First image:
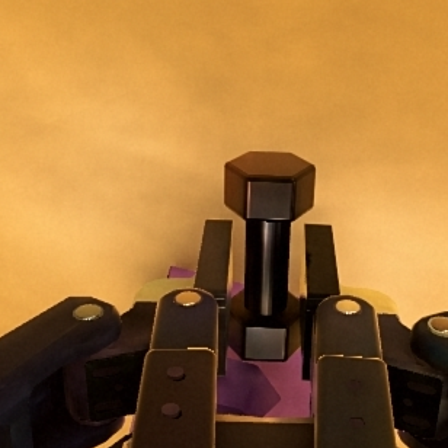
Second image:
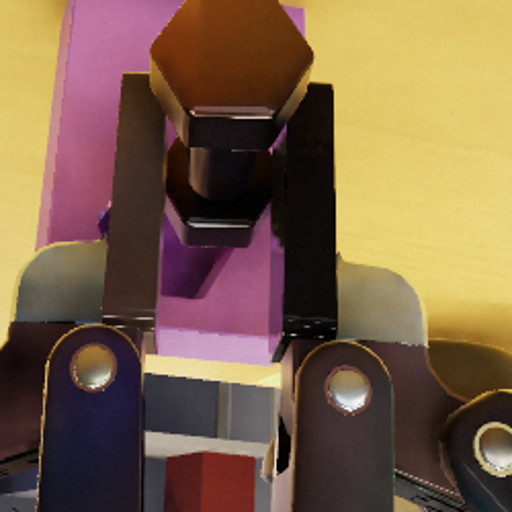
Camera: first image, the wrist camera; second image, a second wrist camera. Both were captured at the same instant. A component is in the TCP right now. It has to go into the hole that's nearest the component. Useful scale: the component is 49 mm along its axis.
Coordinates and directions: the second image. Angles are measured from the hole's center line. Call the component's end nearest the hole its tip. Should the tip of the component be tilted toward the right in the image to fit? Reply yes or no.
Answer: no
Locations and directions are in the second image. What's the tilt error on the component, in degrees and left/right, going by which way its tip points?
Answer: 14° right
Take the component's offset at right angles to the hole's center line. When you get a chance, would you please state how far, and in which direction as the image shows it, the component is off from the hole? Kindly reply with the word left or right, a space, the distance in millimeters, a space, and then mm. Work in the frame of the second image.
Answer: right 5.1 mm
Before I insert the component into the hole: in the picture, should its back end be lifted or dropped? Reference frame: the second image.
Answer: Dropped
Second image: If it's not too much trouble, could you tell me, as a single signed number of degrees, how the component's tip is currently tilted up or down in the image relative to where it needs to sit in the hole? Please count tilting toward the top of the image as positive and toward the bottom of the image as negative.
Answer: -3°
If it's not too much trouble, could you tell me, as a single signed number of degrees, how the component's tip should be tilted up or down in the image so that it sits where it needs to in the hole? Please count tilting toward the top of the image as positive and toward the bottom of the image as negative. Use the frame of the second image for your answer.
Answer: +3°
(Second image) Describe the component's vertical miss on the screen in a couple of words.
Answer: Too far up
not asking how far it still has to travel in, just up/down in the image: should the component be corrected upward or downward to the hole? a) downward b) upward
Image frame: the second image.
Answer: a
